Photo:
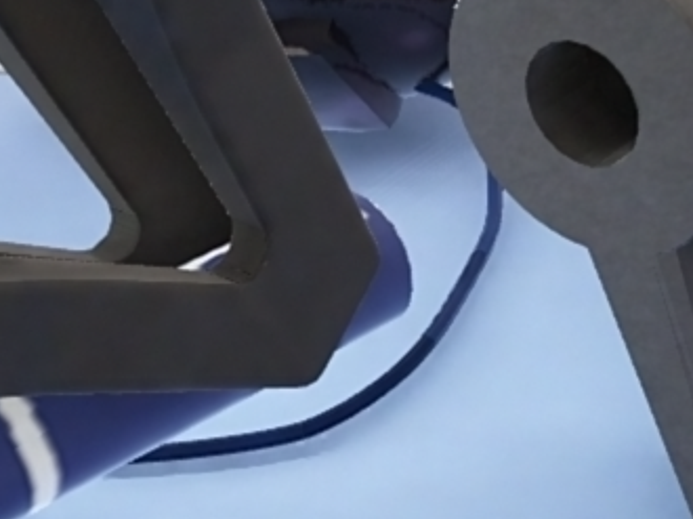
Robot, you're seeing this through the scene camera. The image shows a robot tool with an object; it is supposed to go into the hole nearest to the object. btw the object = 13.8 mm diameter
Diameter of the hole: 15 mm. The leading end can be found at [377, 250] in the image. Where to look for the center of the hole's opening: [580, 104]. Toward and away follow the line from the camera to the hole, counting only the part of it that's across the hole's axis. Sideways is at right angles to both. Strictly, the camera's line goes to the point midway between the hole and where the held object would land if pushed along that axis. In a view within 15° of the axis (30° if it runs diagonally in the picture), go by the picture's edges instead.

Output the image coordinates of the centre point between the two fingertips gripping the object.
[287, 313]
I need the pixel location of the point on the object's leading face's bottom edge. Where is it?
[411, 311]
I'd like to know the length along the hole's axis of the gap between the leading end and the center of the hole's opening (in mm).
32.2
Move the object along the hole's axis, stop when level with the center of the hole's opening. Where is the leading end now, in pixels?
[571, 115]
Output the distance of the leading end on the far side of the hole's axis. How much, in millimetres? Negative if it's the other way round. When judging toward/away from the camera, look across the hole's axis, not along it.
+2.2
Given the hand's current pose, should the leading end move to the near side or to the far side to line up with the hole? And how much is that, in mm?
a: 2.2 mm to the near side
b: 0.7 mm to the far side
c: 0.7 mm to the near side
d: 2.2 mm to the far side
a
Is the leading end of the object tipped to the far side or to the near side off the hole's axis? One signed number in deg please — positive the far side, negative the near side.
-4
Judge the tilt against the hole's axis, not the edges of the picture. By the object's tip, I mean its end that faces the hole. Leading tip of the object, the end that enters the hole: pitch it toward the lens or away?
Away
